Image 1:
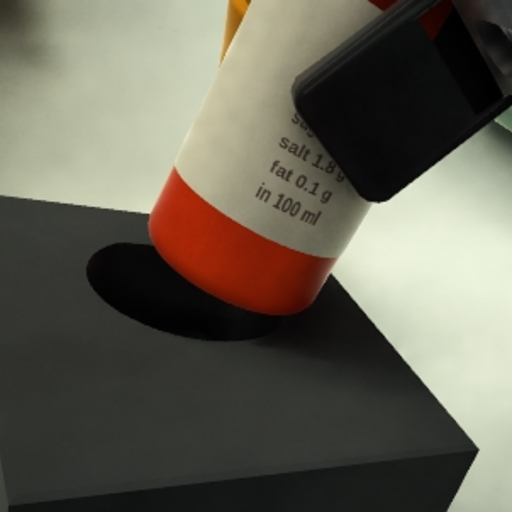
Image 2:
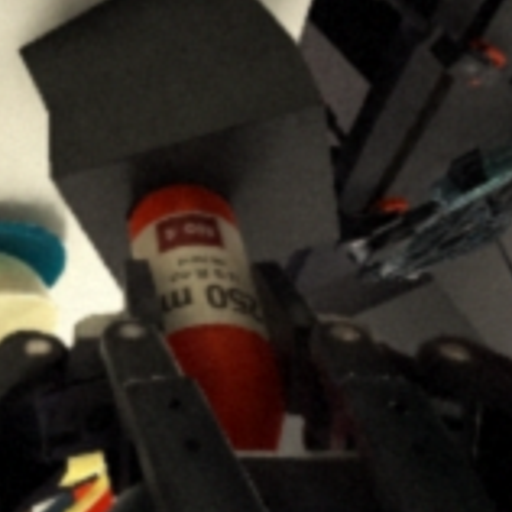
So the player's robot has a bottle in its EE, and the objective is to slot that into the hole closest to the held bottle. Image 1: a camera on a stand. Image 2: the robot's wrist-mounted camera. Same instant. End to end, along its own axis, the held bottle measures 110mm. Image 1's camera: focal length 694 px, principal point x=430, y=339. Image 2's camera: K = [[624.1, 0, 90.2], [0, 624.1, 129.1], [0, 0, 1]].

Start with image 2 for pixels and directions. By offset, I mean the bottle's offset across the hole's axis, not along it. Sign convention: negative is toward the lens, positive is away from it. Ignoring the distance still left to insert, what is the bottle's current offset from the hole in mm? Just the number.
-5.6

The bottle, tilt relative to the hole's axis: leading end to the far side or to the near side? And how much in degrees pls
far side, 12°

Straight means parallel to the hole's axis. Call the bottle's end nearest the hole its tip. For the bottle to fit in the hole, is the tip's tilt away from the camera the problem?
Yes
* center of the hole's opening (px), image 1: x=192, y=286
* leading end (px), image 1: x=228, y=271
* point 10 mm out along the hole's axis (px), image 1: x=204, y=239
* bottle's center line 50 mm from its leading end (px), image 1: x=361, y=25
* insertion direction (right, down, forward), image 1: [-0.37, 0.82, 0.43]
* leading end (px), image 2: x=179, y=220
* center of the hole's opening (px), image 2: x=178, y=220
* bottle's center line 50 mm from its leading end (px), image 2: x=206, y=357
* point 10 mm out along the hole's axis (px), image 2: x=183, y=246
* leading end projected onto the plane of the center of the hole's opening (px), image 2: x=177, y=210
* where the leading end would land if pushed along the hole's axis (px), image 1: x=222, y=290

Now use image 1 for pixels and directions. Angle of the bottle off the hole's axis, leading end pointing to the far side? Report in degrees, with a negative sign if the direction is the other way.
-3

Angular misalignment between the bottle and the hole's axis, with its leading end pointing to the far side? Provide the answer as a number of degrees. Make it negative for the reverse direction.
-3
